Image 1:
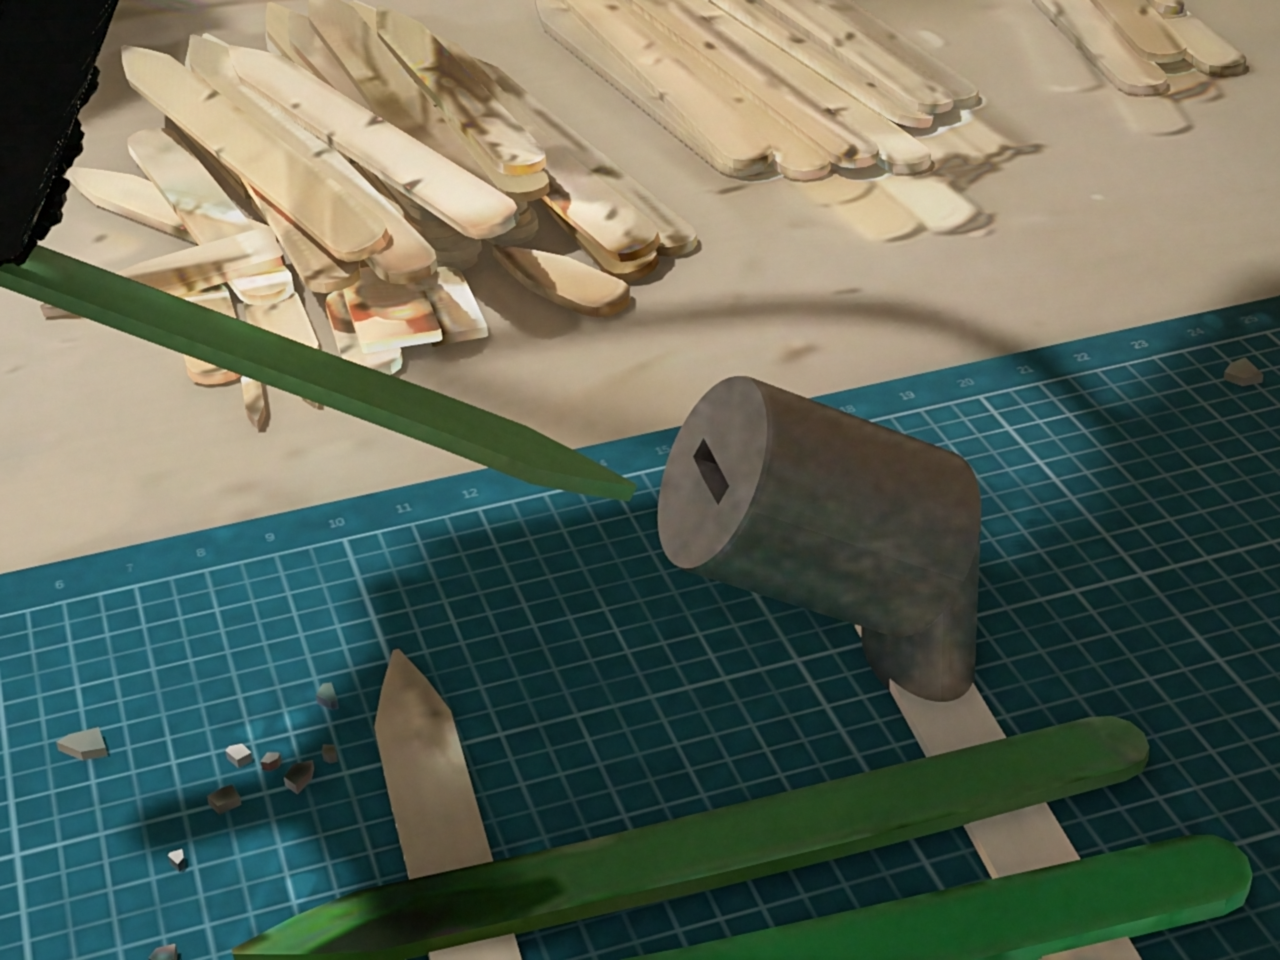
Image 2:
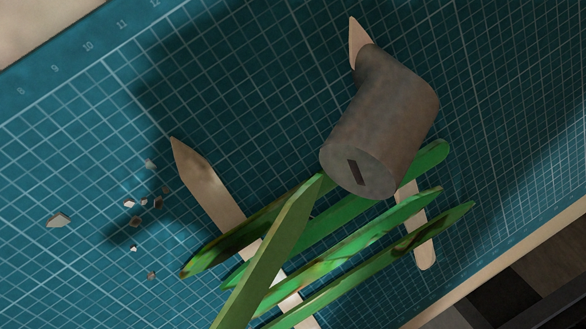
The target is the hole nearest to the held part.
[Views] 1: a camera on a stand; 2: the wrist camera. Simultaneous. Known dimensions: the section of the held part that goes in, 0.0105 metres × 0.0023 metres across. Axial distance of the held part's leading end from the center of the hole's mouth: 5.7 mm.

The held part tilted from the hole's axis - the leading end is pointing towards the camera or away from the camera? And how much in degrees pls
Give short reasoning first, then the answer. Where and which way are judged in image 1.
Leading end at (633, 492)
50 mm back along its center line: (245, 350)
If it were straight, that would be at (242, 363)
The difference has a component of 1.6 px away from the camera
At about 2.35 px/mm, that's 1.6 / 2.35 = 0.7 mm
Its tail end leans asin(0.7 / 50) = 1° that way, so its leading end points towards the camera
=> towards, 1°

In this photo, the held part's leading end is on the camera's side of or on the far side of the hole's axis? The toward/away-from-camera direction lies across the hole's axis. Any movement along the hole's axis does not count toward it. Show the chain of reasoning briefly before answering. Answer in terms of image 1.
Image 1: leading end at (633, 492), hole at (710, 471)
Image 2: leading end at (320, 174), hole at (356, 172)
Let g be the gap along the axis, d the offset away from image 1's camera, and s the offset downward in image 1
s ≈ 5.3 mm
In image 1 it looks 7.9 mm out along the axis: 0.89 g + 0.46 d - 0.01 s = 7.9
In image 2 it looks -8.3 mm across the axis (right is positive): -0.84 d - 0.54 s = -8.3
Solving: g = 5.6 mm, d = 6.5 mm
=> far side

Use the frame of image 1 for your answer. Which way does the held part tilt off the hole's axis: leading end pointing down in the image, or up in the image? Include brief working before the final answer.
Leading end at (633, 492)
50 mm back along its center line: (245, 350)
If it were straight, that would be at (242, 363)
The difference has a component of 12.9 px up in the image
At about 9.12 px/mm, that's 12.9 / 9.12 = 1.4 mm
Its tail end leans asin(1.4 / 50) = 2° that way, so its leading end points down in the image
=> down

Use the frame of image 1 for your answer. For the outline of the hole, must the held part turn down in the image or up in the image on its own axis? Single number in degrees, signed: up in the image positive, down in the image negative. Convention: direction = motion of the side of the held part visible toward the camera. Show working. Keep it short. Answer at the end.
Across its leading end, its midline runs from (628, 499) to (637, 485)
Matched to the hole, that would run from (628, 499) to (637, 485)
So it's rolled about 0°
=> 0
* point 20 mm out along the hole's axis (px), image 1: (563, 421)
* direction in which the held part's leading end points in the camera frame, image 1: [0.85, 0.31, 0.42]
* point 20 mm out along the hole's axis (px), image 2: (322, 229)
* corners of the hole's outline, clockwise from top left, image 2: (346, 158), (355, 160), (365, 186), (356, 184)
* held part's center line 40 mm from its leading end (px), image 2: (244, 295)
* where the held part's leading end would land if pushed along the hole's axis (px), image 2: (329, 159)
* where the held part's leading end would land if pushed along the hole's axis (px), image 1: (673, 505)
